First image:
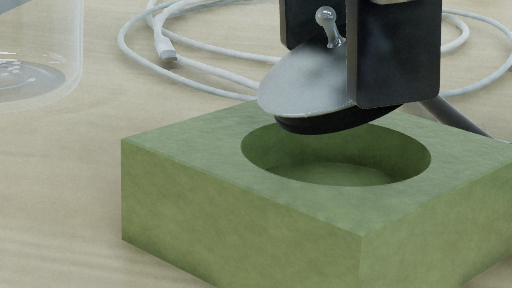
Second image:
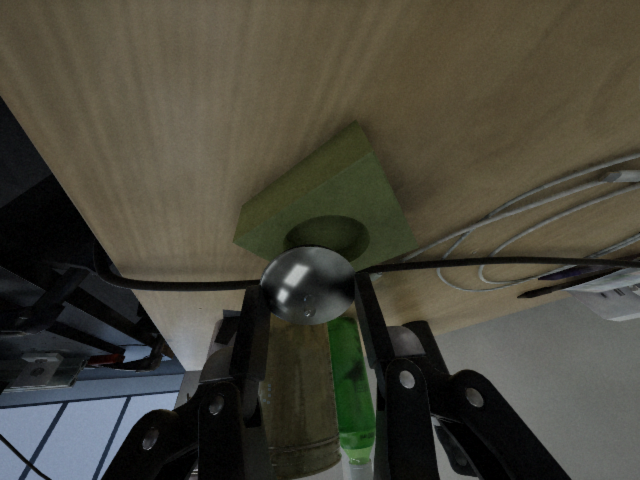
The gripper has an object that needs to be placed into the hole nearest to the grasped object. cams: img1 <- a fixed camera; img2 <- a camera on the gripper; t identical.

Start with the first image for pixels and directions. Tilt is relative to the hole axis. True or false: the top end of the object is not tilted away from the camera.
True
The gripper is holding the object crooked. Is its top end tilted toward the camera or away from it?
toward
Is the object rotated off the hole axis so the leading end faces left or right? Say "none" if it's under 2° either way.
right
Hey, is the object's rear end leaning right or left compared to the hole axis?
left
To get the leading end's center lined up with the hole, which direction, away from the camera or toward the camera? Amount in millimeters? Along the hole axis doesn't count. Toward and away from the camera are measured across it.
11.7 mm away
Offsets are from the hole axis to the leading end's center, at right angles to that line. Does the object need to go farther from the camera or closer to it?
Farther from the camera, by 11.7 mm.
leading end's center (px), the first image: (354, 87)
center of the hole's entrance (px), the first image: (335, 149)
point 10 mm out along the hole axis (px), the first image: (337, 116)
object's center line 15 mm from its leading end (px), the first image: (334, 39)
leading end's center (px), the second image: (309, 280)
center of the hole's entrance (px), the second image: (326, 246)
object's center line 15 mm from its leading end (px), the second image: (309, 300)
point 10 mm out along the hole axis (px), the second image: (328, 260)
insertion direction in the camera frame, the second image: [-0.09, -0.78, 0.63]
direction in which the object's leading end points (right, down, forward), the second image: [-0.06, -0.43, 0.90]
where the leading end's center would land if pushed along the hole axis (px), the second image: (307, 248)
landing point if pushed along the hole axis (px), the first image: (348, 165)
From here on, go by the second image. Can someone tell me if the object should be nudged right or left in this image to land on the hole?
It should be nudged right.
